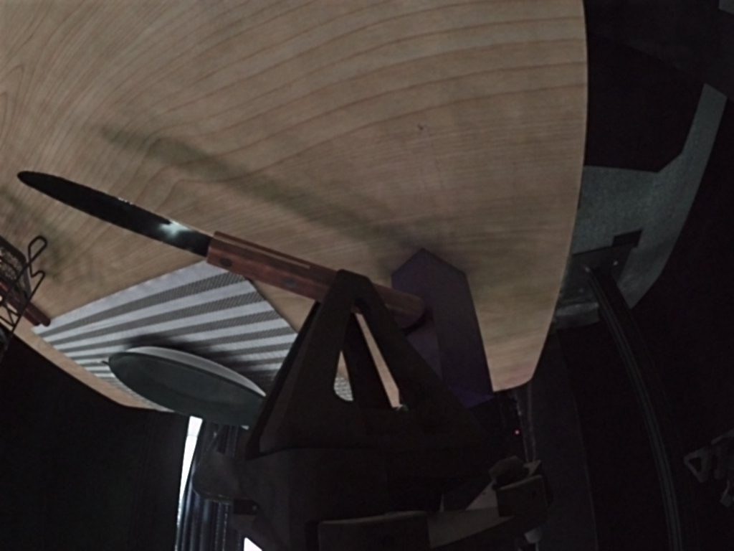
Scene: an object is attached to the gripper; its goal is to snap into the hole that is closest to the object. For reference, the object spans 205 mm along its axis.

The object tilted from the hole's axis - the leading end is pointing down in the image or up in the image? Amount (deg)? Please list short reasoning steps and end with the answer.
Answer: Leading end at (417, 314)
50 mm back along its center line: (321, 283)
If it were straight, that would be at (327, 274)
The difference has a component of 10.5 px down in the image
At about 2.41 px/mm, that's 10.5 / 2.41 = 4.4 mm
Its back end leans asin(4.4 / 50) = 5° that way, so its leading end points up in the image
Final answer: Up, 5°
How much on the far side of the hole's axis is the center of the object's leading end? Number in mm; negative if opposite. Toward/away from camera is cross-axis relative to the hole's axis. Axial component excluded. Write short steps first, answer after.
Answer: Leading end at (417, 314), hole at (412, 321)
Gap along the axis ≈ 1.8 mm
Pushed straight in, it lands at (419, 315)
Its miss has a component of 4.1 px toward the camera
Scale that way ≈ 1.23 px/mm
Offset = 4.1 / 1.23 = 3.3 mm
Final answer: -3.3
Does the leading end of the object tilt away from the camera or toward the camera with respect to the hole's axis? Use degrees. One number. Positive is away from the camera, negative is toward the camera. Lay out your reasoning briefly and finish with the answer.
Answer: If it were straight, the object would be seen about 53° from end-on
It's seen about 56° from end-on
Its back end leans 56 - 53 = 3° away from the camera, so its leading end points toward the camera
Final answer: -3
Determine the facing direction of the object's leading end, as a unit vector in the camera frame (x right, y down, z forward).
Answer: [0.87, 0.31, 0.39]
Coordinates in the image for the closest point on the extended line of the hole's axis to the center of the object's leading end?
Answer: (409, 320)
